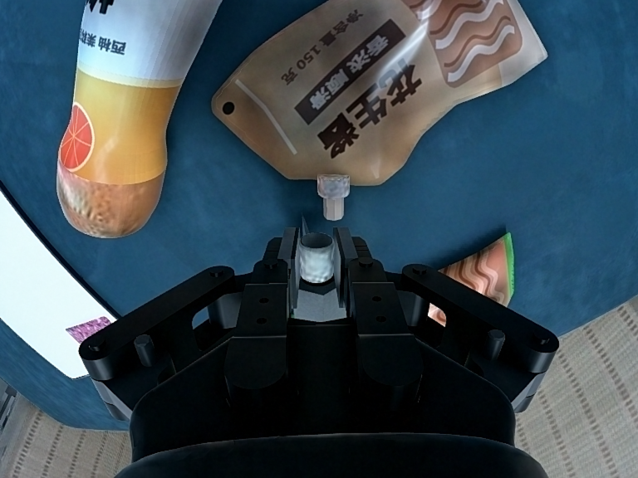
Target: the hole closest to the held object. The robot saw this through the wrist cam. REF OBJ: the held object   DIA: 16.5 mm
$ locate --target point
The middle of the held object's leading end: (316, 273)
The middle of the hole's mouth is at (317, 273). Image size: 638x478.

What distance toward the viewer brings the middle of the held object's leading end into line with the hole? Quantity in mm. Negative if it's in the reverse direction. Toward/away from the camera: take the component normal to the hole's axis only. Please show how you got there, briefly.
Leading end at (316, 273), hole at (317, 273)
Gap along the axis ≈ 5.1 mm
Pushed straight in, it lands at (316, 281)
Its miss has a component of 7.8 px toward the viewer
Scale that way ≈ 1.31 px/mm
Offset = 7.8 / 1.31 = 6.0 mm
Answer: -6.0
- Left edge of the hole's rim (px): (299, 274)
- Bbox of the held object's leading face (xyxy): [299, 263, 333, 284]
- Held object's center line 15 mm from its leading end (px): (316, 248)
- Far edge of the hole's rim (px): (317, 262)
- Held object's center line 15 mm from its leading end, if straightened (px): (316, 248)
